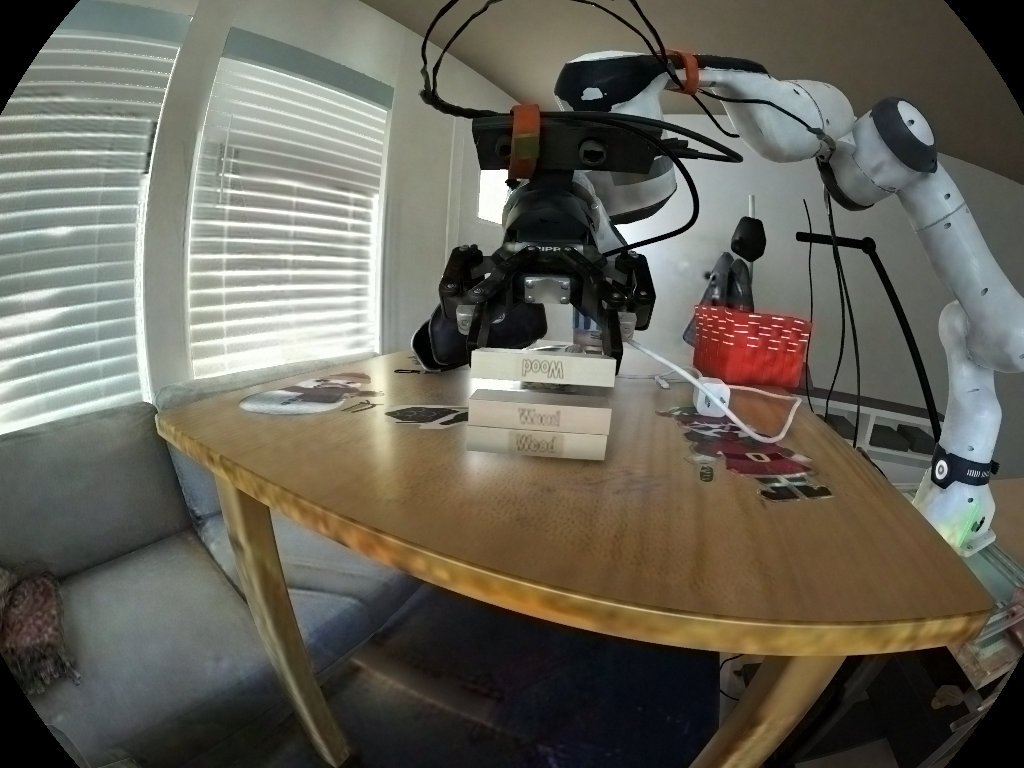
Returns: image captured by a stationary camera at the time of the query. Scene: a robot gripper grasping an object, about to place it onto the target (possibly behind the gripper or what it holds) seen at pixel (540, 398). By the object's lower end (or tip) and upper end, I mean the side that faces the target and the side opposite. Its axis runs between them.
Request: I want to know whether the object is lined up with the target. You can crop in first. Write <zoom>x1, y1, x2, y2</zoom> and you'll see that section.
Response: <zoom>410, 240, 650, 480</zoom>
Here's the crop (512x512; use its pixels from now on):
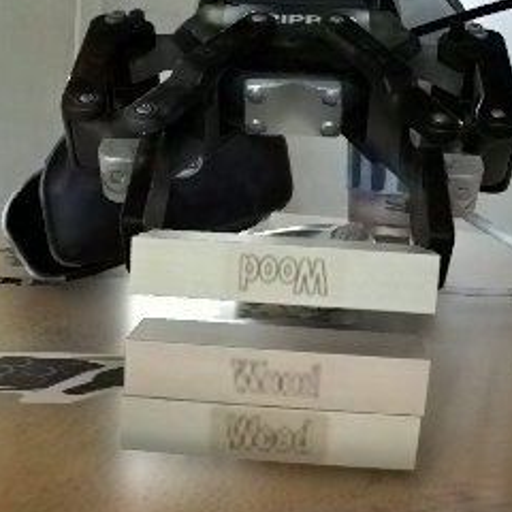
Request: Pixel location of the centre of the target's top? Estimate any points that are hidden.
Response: [279, 337]
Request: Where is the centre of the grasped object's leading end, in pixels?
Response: [283, 296]
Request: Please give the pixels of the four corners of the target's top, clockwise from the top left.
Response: [142, 315], [420, 334], [432, 360], [123, 339]
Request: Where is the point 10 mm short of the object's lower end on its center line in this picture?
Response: [285, 257]
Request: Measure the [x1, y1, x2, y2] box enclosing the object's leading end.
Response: [129, 281, 436, 314]
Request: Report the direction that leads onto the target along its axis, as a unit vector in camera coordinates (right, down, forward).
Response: [-0.04, 0.97, 0.23]
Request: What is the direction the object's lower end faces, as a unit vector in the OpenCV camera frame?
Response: [-0.05, 0.98, 0.17]
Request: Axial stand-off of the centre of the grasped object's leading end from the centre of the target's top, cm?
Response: 1.0 cm
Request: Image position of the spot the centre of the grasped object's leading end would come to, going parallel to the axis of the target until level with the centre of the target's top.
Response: [281, 334]
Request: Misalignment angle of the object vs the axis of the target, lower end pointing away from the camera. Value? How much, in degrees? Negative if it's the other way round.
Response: -4
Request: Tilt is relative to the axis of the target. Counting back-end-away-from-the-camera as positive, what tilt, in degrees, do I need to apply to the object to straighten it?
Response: -4 degrees
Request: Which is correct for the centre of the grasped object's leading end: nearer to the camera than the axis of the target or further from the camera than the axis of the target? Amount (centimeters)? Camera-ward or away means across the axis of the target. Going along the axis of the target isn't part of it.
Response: 0.2 cm further
